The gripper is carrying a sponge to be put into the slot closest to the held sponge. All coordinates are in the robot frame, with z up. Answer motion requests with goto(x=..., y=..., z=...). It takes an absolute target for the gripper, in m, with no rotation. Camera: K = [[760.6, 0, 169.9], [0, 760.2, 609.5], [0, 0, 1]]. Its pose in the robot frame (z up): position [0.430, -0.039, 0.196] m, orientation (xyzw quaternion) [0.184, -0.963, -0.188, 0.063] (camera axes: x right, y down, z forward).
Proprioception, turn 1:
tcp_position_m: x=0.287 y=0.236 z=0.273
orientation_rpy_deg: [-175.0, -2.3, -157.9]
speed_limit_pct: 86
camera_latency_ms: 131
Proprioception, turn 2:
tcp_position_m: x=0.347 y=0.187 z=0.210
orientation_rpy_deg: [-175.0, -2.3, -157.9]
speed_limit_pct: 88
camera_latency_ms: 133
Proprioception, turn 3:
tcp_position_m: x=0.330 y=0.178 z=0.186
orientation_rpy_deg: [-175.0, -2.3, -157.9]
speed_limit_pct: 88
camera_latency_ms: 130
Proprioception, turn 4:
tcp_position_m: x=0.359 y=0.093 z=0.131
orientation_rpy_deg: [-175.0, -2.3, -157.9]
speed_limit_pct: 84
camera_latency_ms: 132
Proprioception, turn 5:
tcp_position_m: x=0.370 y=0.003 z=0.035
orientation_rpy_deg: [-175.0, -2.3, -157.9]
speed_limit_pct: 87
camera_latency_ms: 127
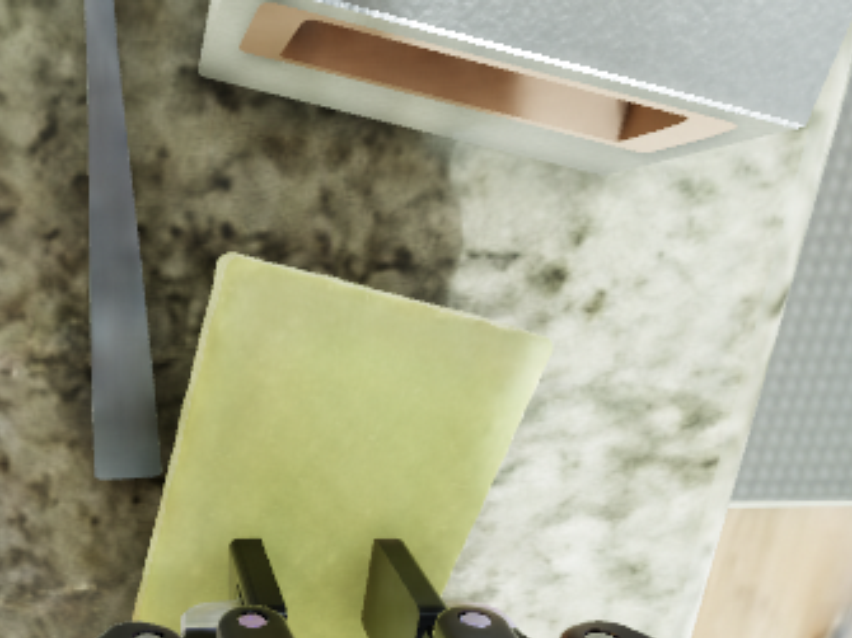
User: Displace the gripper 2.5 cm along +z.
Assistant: goto(x=0.370, y=0.003, z=0.060)

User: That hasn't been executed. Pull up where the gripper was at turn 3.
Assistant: x=0.330 y=0.178 z=0.186

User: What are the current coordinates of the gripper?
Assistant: x=0.370 y=0.003 z=0.035
